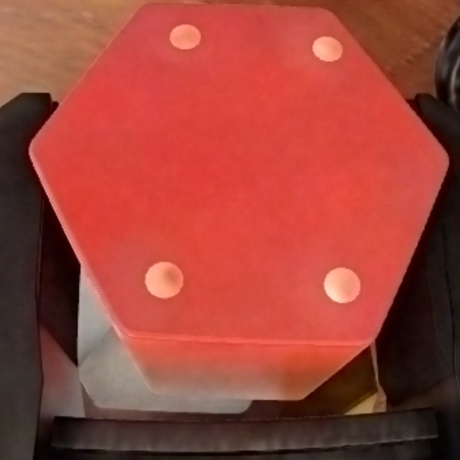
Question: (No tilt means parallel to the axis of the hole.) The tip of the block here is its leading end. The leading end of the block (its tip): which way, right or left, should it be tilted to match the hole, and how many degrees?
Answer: Right, 3°

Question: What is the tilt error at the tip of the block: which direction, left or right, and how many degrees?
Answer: Left, 3°

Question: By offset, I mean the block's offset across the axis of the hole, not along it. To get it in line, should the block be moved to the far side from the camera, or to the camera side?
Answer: To the far side from the camera, 2 mm.

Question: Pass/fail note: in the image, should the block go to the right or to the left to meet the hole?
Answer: To the left

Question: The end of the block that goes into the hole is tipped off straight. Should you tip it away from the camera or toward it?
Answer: toward
